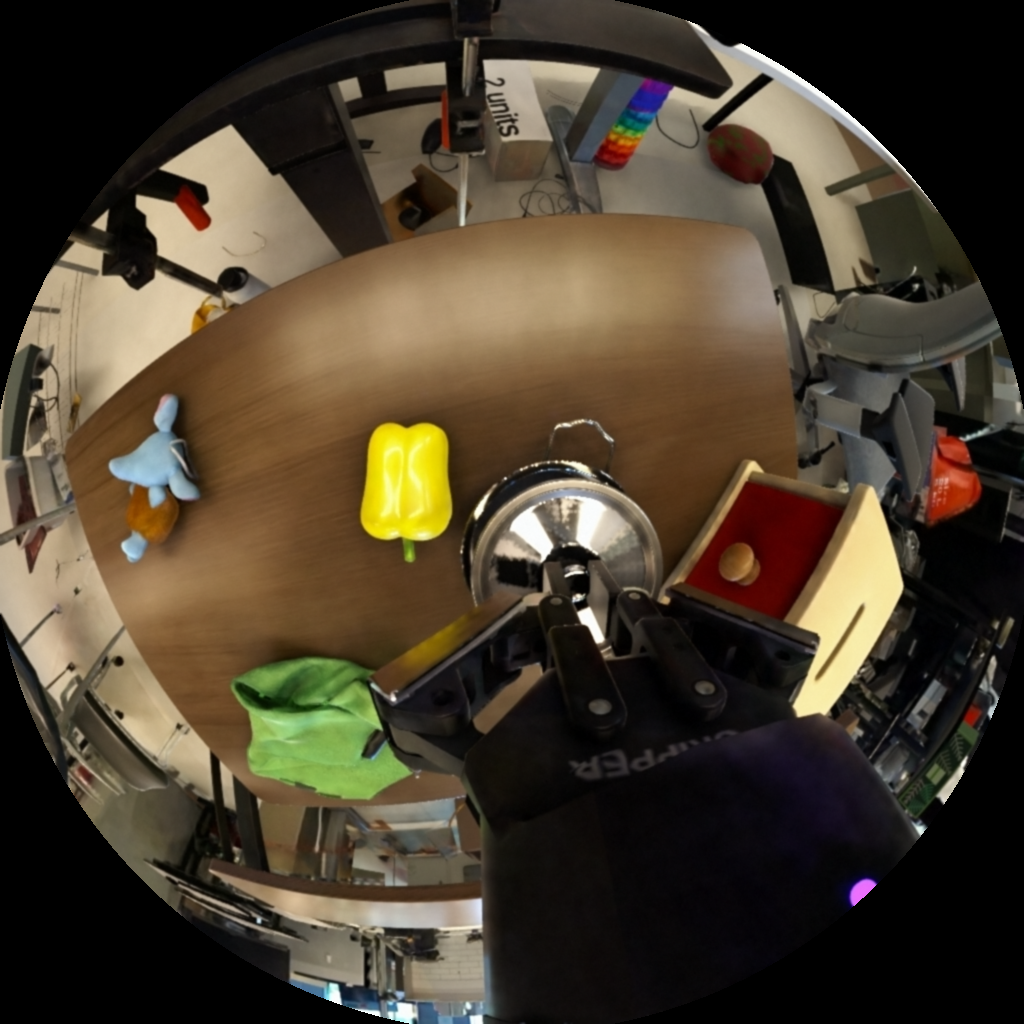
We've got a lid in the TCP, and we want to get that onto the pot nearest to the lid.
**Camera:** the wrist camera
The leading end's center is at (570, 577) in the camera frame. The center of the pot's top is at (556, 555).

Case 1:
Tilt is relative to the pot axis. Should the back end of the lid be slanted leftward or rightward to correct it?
It should be slanted rightward.

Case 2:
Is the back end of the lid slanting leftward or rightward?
It slants leftward.

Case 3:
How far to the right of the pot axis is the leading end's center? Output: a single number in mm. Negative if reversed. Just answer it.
+3.5

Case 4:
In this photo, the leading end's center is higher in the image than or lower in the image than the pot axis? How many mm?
lower, 6.4 mm

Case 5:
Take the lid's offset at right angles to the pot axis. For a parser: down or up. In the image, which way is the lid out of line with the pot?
down

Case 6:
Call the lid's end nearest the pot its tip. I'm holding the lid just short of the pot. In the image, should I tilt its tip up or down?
Up

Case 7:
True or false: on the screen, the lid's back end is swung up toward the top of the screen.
True
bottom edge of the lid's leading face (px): (567, 653)
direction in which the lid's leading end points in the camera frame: [-0.02, -0.07, 1.00]
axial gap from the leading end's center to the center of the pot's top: 14.9 mm
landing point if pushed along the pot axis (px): (562, 565)
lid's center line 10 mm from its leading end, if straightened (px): (576, 586)
